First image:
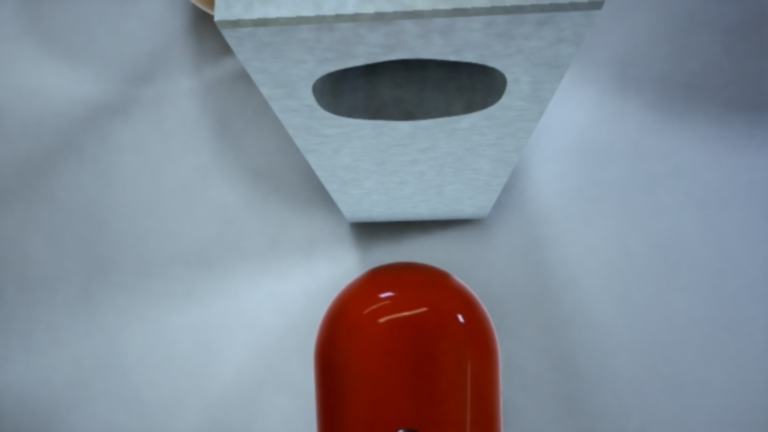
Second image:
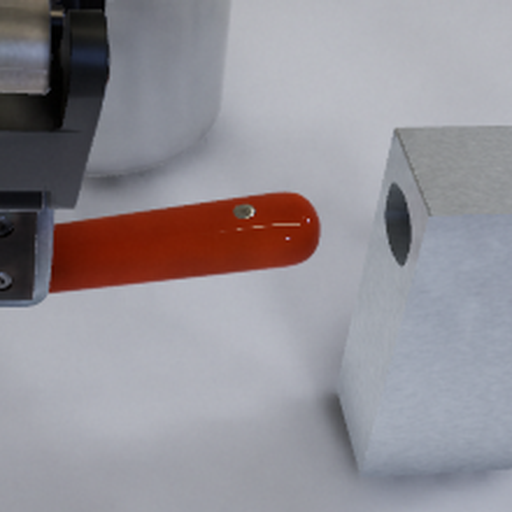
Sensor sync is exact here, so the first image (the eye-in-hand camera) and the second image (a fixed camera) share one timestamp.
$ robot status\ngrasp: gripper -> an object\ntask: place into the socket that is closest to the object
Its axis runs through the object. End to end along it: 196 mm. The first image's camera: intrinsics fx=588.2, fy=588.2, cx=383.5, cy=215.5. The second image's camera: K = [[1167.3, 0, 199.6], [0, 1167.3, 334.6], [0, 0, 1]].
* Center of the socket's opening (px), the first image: (409, 94)
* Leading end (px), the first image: (402, 261)
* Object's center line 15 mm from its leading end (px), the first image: (408, 416)
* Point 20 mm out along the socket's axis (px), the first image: (414, 287)
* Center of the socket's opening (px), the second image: (397, 224)
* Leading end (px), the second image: (319, 224)
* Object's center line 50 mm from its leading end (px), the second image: (95, 254)
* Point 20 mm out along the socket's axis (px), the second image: (309, 226)
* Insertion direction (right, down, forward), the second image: [0.99, -0.04, 0.13]
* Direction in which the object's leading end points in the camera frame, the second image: [0.99, -0.14, 0.05]
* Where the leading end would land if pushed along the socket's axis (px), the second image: (396, 222)
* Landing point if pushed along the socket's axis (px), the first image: (398, 95)
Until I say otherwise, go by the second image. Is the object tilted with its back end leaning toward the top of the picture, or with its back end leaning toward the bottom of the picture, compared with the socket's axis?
Down
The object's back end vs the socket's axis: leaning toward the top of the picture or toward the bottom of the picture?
Down
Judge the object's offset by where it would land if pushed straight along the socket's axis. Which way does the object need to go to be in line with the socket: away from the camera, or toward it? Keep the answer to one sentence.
It needs to go toward the camera.
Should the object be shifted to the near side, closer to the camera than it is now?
Yes
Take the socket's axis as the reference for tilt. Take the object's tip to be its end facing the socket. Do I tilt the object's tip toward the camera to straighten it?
No.
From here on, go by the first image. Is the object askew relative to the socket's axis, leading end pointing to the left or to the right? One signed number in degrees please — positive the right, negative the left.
-1
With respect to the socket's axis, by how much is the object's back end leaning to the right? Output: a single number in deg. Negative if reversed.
1
